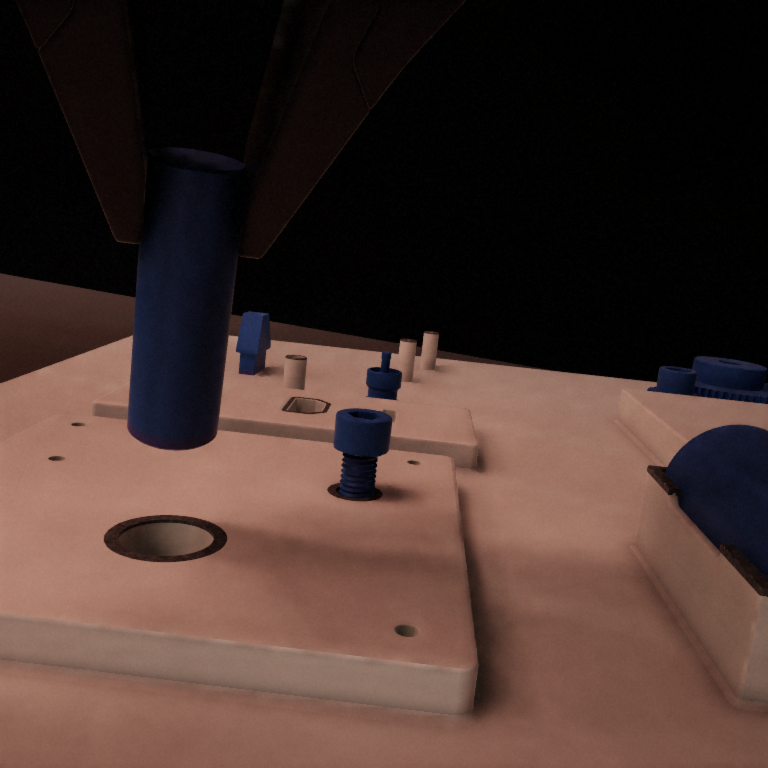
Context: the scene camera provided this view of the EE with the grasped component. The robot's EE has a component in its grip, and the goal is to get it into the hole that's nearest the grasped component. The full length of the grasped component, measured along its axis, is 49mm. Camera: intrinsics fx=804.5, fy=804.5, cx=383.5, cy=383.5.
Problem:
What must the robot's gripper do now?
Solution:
Tilt the component's back end 2° left and 13° away from the camera, pivoting on its bottom. Shift the component 2.3 mm towards the camera. Then push it straight in.

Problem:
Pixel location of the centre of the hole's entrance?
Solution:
(166, 536)

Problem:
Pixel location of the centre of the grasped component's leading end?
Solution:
(172, 429)

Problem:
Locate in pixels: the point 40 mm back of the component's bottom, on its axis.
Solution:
(193, 215)

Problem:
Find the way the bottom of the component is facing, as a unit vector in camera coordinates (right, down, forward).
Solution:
[-0.19, 0.90, 0.40]

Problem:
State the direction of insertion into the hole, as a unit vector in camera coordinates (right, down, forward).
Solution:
[-0.10, 0.98, 0.19]

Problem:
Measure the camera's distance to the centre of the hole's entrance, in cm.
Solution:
15.7 cm

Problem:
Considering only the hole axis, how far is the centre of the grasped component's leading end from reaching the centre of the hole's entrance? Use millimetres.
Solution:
19.9 mm

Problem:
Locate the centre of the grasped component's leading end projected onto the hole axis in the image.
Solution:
(172, 433)

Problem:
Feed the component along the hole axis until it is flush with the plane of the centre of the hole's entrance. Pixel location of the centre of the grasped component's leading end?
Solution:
(167, 532)

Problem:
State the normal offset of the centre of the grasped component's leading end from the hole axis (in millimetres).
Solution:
2.3 mm
